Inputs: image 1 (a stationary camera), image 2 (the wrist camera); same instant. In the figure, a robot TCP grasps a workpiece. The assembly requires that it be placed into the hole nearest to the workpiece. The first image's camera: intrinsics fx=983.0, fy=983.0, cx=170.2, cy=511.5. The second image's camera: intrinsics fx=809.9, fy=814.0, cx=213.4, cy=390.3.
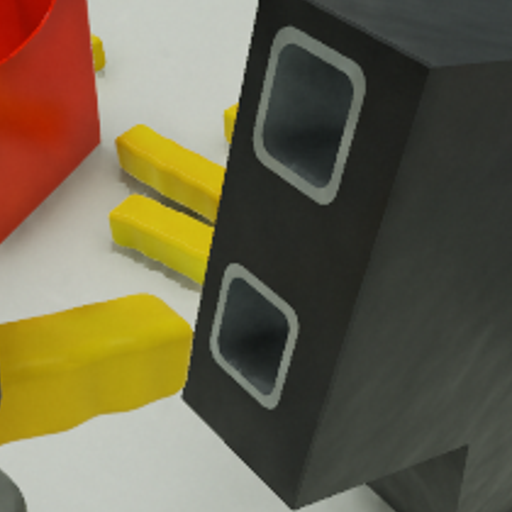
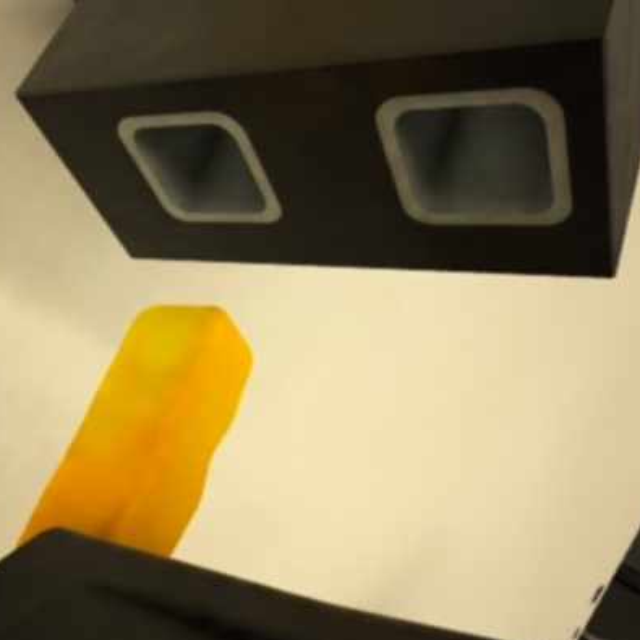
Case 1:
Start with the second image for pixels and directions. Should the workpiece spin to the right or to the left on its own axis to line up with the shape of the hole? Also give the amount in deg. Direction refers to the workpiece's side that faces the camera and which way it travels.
right, 3.4°

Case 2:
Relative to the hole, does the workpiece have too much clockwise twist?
No.

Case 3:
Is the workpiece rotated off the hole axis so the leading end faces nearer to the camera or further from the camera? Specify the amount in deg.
further, 0.1°
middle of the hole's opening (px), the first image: (251, 336)
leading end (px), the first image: (175, 341)
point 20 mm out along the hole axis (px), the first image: (148, 363)
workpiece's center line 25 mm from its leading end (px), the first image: (17, 380)
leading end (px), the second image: (205, 323)
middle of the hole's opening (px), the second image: (199, 171)
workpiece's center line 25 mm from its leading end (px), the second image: (118, 507)
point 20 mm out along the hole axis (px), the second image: (137, 292)
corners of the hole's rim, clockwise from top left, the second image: (125, 128), (227, 122), (272, 213), (177, 213)
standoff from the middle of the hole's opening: 20.1 mm
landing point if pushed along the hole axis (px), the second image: (263, 200)
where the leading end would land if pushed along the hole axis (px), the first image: (282, 314)
